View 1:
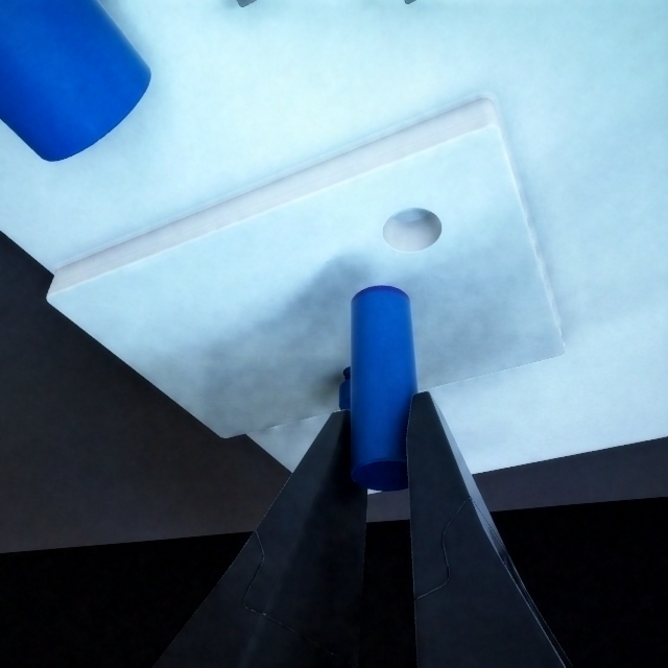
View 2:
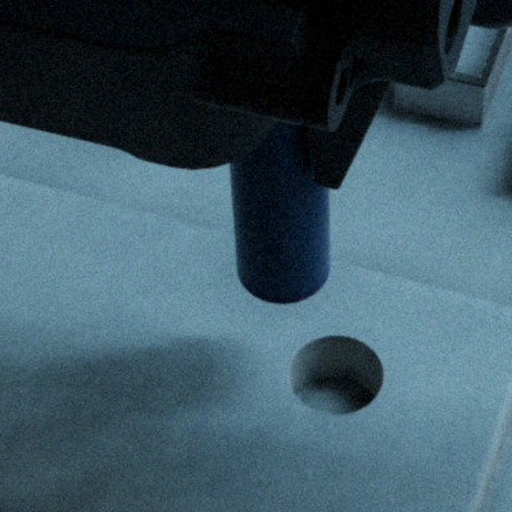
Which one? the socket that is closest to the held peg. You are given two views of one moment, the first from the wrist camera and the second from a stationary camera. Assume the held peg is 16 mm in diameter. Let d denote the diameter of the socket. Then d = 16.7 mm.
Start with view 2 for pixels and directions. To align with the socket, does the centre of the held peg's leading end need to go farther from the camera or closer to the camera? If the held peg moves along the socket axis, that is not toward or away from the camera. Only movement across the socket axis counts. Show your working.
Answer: View 2: leading end at (283, 267), socket at (335, 374)
View 1: leading end at (380, 304), socket at (412, 231)
Let g be the gap along the axis, d the offset away from view 2's camera, and s the offset to the right in view 2
s ≈ -9.1 mm
In view 2 it looks 18.3 mm out along the axis: 0.54 g + 0.84 d + 0.02 s = 18.3
In view 1 it looks 17.9 mm out along the axis: 0.68 g - 0.61 d - 0.4 s = 17.9
Solving: g = 25.8 mm, d = 5.4 mm
So: Closer

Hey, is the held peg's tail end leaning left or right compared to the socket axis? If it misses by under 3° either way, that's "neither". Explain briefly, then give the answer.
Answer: Leading end at (283, 267)
30 mm back along its center line: (279, 157)
If it were straight, that would be at (281, 158)
The difference has a component of 2.0 px left
At about 6.23 px/mm, that's 2.0 / 6.23 = 0.3 mm
Its tail end leans asin(0.3 / 30) = 1° that way, so its leading end points right
So: neither

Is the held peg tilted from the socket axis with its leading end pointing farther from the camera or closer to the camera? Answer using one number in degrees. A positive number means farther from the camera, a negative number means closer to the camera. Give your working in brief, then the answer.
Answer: Leading end at (283, 267)
30 mm back along its center line: (279, 157)
If it were straight, that would be at (281, 158)
The difference has a component of 1.4 px farther from the camera
At about 4.88 px/mm, that's 1.4 / 4.88 = 0.3 mm
Its tail end leans asin(0.3 / 30) = 1° that way, so its leading end points closer to the camera
So: -1

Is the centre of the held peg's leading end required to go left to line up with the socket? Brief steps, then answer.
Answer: Leading end at (283, 267), socket at (335, 374)
Gap along the axis ≈ 25.8 mm
Pushed straight in, it lands at (285, 350)
Its miss has a component of 50.3 px left
Scale that way ≈ 5.54 px/mm
Offset = 50.3 / 5.54 = 9.1 mm
So: No
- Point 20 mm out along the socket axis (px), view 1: (418, 282)
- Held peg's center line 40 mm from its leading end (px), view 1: (386, 439)
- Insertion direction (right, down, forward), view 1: [0.00, -0.79, 0.62]
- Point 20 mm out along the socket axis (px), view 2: (336, 311)
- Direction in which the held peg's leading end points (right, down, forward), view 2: [0.09, 0.55, 0.83]
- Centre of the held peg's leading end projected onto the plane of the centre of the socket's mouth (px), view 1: (376, 237)

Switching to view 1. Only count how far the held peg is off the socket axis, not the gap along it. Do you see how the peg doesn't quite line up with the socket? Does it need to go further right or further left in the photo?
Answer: It needs to go further right.

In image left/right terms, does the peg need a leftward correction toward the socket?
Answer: No
